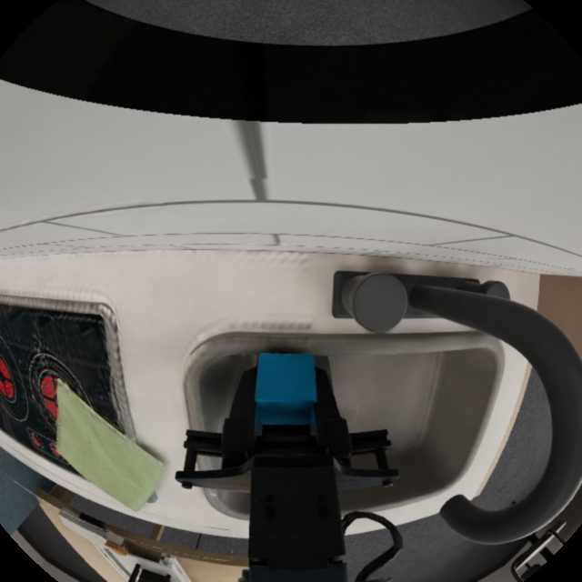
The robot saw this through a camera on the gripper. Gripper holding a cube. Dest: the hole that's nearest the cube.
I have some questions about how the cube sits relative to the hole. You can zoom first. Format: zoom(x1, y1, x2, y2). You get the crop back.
zoom(200, 330, 360, 490)
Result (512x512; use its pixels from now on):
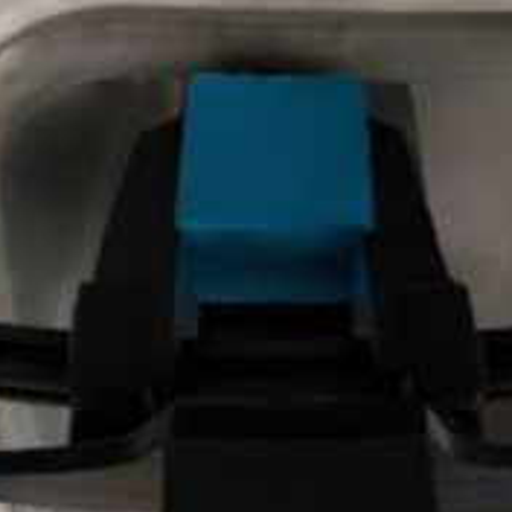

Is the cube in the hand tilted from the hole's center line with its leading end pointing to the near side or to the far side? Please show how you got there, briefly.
Leading end at (271, 231)
20 mm back along its center line: (276, 178)
If it were straight, that would be at (278, 168)
The difference has a component of 9.2 px to the near side
At about 4.6 px/mm, that's 9.2 / 4.6 = 2.0 mm
Its tail end leans asin(2.0 / 20) = 6° that way, so its leading end points to the far side
Final answer: Far side

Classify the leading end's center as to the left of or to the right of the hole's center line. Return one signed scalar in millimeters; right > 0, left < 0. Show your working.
Leading end at (271, 231), hole at (304, 251)
Gap along the axis ≈ 6.4 mm
Pushed straight in, it lands at (269, 249)
Its miss has a component of 35.6 px left
Scale that way ≈ 5.17 px/mm
Offset = 35.6 / 5.17 = 6.9 mm
Final answer: -6.9

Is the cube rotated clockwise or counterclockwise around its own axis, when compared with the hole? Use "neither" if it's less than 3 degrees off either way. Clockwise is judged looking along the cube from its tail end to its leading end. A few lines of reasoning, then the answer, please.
Across its leading end, its midline runs from (190, 227) to (351, 233)
Matched to the hole, that would run from (190, 226) to (351, 234)
So it's rolled about 1° counterclockwise
Final answer: neither

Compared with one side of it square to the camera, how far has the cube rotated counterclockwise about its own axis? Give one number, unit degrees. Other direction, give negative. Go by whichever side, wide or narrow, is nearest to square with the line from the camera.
4

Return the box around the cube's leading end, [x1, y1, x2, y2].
[184, 160, 355, 307]

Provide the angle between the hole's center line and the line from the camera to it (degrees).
32 degrees

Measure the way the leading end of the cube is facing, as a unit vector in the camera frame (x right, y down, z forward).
[-0.06, 0.79, 0.61]

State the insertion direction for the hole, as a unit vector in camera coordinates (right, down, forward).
[-0.08, 0.85, 0.53]

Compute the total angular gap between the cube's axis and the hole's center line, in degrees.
6 degrees

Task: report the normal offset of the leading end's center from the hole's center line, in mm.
6.9 mm
